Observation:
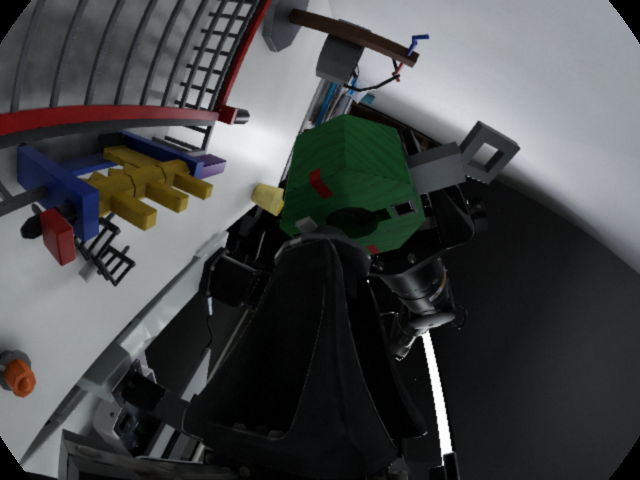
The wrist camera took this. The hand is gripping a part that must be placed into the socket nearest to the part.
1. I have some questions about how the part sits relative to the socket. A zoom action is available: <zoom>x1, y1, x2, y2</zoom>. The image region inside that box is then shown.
<zoom>240, 160, 460, 380</zoom>
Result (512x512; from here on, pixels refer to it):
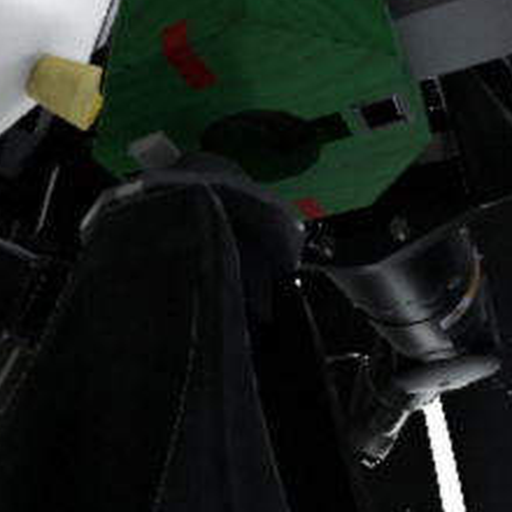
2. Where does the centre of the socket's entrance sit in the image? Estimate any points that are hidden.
(261, 149)
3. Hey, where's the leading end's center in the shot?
(195, 186)
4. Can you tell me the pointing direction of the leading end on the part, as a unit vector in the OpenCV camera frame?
[0.04, -0.77, 0.63]
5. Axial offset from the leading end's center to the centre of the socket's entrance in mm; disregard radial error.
8 mm
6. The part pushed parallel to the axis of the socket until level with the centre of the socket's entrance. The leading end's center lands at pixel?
(196, 152)
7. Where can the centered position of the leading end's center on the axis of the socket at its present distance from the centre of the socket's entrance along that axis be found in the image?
(262, 183)
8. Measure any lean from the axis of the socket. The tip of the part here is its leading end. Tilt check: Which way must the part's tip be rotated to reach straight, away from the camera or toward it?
The tip must be rotated 8° toward the camera.
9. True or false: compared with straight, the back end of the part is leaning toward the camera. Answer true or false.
true
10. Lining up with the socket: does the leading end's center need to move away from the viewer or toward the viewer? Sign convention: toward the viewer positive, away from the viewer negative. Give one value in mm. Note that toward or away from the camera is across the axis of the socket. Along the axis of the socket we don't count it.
1
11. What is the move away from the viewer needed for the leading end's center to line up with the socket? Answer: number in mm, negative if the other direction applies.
-1
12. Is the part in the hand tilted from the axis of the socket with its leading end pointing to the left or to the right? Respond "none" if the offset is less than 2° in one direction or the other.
none
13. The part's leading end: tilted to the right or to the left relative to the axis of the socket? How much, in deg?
1° left
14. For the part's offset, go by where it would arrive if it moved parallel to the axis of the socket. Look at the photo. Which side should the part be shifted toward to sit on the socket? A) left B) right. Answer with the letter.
B
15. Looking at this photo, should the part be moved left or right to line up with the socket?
It should be moved right.
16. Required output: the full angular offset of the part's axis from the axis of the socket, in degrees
8
